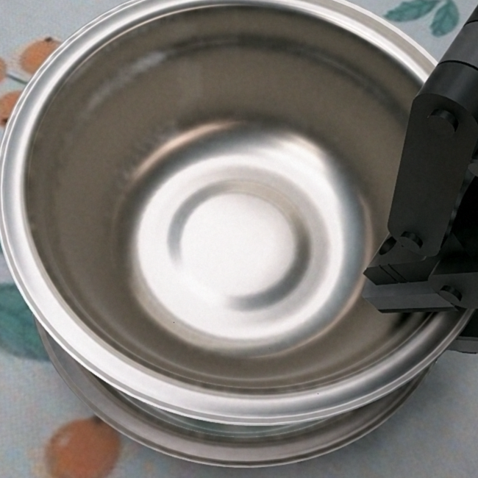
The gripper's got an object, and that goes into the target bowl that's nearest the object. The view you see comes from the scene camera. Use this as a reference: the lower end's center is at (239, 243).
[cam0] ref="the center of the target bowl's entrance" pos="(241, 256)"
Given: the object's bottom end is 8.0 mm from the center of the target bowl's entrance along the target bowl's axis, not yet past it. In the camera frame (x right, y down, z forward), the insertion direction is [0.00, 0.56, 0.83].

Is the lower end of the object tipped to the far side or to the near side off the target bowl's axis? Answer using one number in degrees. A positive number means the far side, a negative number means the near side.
6
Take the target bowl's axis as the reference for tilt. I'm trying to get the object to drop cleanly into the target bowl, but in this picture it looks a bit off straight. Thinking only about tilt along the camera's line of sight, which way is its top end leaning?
Toward the camera
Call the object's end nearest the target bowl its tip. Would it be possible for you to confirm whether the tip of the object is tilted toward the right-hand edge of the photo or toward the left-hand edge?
It is tilted toward the left-hand edge.
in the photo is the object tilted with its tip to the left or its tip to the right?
left
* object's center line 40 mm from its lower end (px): (249, 180)
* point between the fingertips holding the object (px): (420, 289)
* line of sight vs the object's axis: 25°
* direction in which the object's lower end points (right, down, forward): [-0.05, 0.47, 0.88]
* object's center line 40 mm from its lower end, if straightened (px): (243, 167)
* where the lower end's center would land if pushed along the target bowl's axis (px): (238, 256)
